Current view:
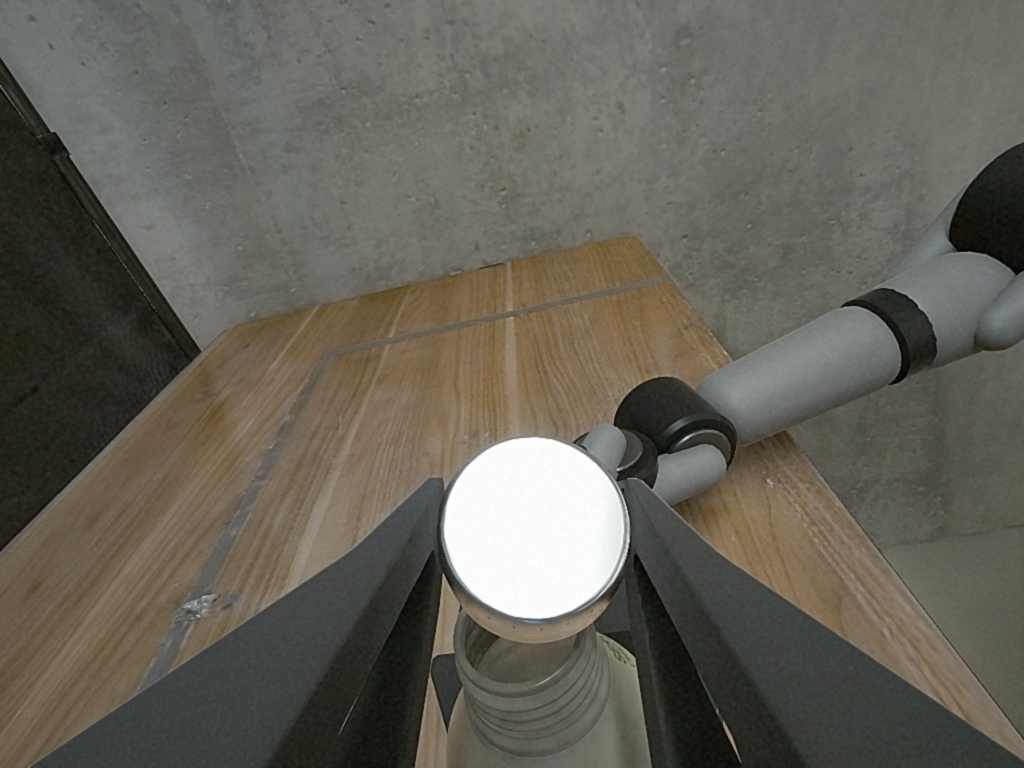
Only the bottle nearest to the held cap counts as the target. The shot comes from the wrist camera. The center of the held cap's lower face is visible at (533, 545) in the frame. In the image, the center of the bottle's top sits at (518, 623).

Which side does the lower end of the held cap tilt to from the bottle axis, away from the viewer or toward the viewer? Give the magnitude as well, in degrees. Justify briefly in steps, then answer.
If it were straight, the held cap would be seen about 44° from end-on
It's seen about 16° from end-on
Its back end leans 44 - 16 = 28° toward the viewer, so its lower end points away from the viewer
Final answer: Away, 28°
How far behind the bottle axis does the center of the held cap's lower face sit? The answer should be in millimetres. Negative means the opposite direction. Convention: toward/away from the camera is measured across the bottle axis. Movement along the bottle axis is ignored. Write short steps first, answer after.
Lower end at (533, 545), bottle at (518, 623)
Gap along the axis ≈ 25.8 mm
Pushed straight on, it lands at (555, 620)
Its miss has a component of 9.8 px toward the viewer
Scale that way ≈ 3.59 px/mm
Offset = 9.8 / 3.59 = 2.7 mm
Final answer: -2.7
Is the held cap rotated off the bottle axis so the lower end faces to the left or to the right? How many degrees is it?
Left, 4°
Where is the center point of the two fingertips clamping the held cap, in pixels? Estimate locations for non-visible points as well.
(533, 500)
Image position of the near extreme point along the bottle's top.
(536, 687)
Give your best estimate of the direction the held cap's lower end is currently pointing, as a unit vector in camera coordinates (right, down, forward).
[0.03, 0.53, 0.85]
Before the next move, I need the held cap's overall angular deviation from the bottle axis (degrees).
29°
